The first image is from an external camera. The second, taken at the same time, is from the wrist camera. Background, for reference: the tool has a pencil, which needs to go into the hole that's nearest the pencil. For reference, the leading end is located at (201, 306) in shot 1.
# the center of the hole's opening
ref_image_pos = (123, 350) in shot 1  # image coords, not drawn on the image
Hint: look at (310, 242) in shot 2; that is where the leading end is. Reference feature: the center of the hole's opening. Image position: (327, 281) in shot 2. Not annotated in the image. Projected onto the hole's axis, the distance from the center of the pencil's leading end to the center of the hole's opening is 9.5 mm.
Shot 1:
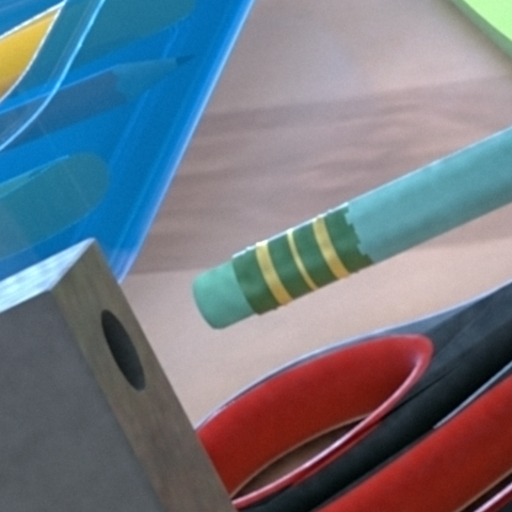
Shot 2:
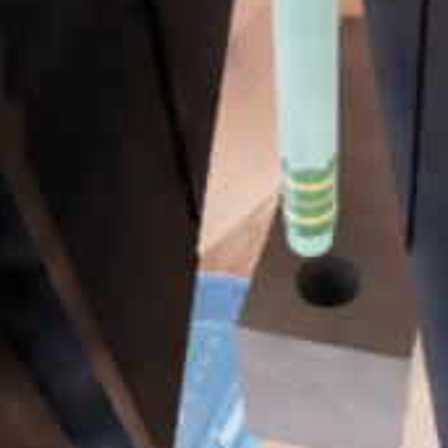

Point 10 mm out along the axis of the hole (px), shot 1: (204, 312)
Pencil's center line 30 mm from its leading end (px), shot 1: (451, 192)
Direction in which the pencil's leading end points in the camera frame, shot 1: [-0.89, 0.40, 0.23]
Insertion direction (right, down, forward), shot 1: [-0.88, 0.41, 0.25]
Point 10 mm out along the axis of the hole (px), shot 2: (328, 241)
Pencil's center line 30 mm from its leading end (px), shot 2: (306, 91)
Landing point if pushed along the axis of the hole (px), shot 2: (311, 279)
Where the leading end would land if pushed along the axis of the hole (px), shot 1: (125, 342)
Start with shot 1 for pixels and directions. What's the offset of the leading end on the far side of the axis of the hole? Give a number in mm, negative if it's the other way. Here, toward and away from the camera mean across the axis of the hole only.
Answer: 2.4
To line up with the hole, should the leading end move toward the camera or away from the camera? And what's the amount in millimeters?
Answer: Toward, 2.4 mm
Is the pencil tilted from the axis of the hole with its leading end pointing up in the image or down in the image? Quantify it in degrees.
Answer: Up, 1°
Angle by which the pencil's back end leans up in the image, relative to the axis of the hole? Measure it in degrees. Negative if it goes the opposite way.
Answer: -1
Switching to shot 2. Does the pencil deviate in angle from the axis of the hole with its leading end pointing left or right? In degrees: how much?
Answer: 0°
